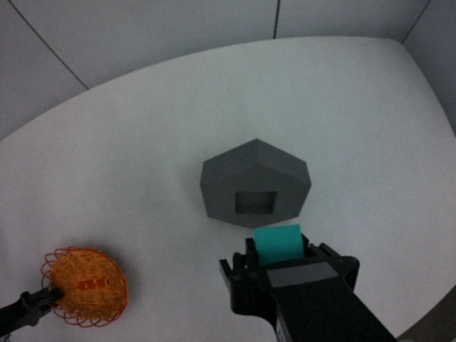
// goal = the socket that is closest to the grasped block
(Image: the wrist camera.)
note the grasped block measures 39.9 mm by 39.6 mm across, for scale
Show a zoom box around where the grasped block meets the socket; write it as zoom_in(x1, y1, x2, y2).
zoom_in(200, 180, 320, 300)
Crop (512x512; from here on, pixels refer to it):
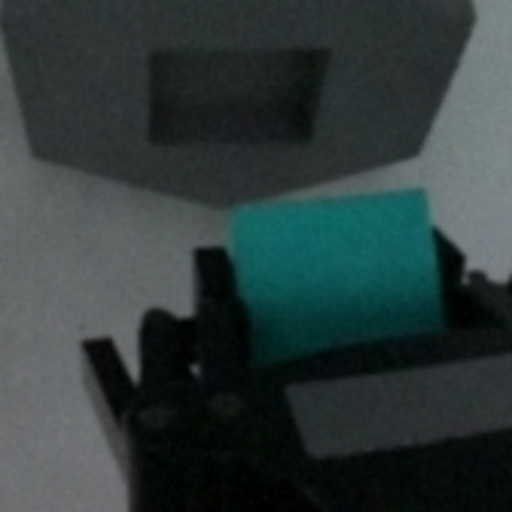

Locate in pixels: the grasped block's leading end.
(318, 218)

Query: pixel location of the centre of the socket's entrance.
(234, 100)

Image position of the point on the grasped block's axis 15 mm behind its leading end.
(325, 285)

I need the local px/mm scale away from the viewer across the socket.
2.3

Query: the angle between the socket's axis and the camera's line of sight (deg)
57

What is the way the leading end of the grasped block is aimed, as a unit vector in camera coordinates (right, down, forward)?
[-0.04, -0.88, 0.48]

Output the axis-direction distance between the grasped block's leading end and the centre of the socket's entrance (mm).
30.9

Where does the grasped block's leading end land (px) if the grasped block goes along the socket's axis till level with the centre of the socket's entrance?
(308, 101)

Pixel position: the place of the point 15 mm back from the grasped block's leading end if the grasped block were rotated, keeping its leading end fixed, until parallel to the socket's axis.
(323, 281)

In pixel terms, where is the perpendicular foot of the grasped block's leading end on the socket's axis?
(238, 218)

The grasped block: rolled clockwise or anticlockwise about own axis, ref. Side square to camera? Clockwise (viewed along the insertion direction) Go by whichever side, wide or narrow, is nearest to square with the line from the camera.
Clockwise

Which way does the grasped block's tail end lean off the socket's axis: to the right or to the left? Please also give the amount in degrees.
2° right

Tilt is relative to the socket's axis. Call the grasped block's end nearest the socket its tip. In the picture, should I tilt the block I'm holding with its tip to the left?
No

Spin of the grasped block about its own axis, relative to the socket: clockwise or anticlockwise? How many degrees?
2° anticlockwise

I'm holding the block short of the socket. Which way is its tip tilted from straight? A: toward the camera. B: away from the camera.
A

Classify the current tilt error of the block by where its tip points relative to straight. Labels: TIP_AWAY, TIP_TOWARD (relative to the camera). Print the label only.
TIP_TOWARD

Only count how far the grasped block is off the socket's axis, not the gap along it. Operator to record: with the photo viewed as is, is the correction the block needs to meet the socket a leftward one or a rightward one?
Leftward
